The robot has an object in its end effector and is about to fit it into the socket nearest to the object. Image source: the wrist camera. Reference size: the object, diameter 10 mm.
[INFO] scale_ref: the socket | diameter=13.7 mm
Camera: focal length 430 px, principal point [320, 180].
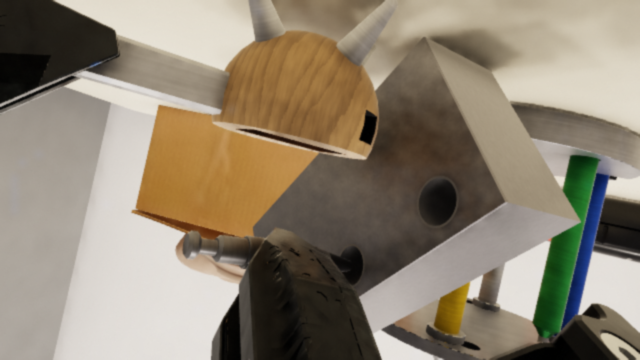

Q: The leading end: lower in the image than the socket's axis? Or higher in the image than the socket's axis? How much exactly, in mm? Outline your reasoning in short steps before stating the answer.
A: Leading end at [349, 265], socket at [350, 265]
Gap along the axis ≈ 0.2 mm
Pushed straight in, it lands at [349, 265]
Its miss has a component of 0.2 px toward the bottom of the picture
Scale that way ≈ 2.94 px/mm
Offset = 0.2 / 2.94 = 0.1 mm
So: 0.1 mm lower

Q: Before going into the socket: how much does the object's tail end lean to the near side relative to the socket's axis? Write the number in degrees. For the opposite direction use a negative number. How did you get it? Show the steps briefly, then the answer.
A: If it were straight, the object would be seen about 52° from end-on
It's seen about 54° from end-on
Its tail end leans 54 - 52 = 2° to the far side, so its leading end points to the near side
So: -2

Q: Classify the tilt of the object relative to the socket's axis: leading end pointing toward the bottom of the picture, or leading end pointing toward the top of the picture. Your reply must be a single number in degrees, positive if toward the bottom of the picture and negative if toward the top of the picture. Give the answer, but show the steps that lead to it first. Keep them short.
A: Leading end at [349, 265]
50 mm back along its center line: [209, 247]
If it were straight, that would be at [210, 251]
The difference has a component of 4.4 px toward the top of the picture
At about 3.55 px/mm, that's 4.4 / 3.55 = 1.2 mm
Its tail end leans asin(1.2 / 50) = 1° that way, so its leading end points toward the bottom of the picture
So: 1

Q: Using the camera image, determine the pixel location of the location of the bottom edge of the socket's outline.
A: [348, 285]

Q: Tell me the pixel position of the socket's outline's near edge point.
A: [363, 266]

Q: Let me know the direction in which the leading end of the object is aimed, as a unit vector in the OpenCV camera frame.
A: [0.84, 0.21, 0.50]
